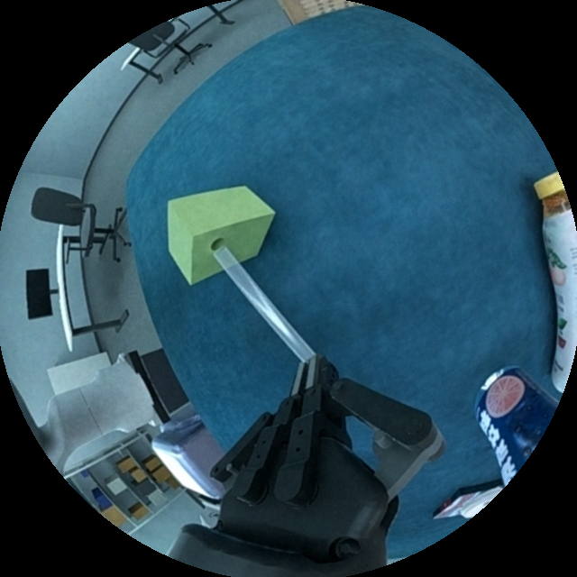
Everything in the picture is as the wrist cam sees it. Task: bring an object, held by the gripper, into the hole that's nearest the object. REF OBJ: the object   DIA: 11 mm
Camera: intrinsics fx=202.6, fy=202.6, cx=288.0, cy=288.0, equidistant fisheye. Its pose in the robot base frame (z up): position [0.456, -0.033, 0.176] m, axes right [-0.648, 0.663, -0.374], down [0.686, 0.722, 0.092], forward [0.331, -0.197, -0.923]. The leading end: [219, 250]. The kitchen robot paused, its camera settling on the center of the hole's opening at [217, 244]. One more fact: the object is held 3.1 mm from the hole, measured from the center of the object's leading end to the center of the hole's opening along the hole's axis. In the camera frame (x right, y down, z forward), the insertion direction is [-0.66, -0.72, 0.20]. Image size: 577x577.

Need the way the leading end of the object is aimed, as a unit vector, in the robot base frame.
[-0.12, -0.97, 0.20]

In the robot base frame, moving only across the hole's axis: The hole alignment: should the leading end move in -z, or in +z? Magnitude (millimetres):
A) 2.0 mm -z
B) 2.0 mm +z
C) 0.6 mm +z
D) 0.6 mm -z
B

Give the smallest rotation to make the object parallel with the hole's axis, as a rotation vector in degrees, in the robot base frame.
[12, 0, 7]

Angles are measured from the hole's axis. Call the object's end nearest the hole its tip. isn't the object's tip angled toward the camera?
yes

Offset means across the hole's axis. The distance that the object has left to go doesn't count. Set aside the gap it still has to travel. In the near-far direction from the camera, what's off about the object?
It's too far from the camera.

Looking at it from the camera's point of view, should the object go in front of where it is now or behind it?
front

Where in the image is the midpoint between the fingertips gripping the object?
[316, 371]

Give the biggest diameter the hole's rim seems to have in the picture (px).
16 px

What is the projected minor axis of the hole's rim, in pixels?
9 px

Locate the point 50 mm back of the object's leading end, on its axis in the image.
[262, 303]

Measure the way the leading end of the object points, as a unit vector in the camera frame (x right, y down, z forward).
[-0.64, -0.77, -0.03]

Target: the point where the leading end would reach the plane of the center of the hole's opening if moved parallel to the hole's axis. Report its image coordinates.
[217, 247]

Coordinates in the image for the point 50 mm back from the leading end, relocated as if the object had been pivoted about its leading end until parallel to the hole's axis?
[262, 301]
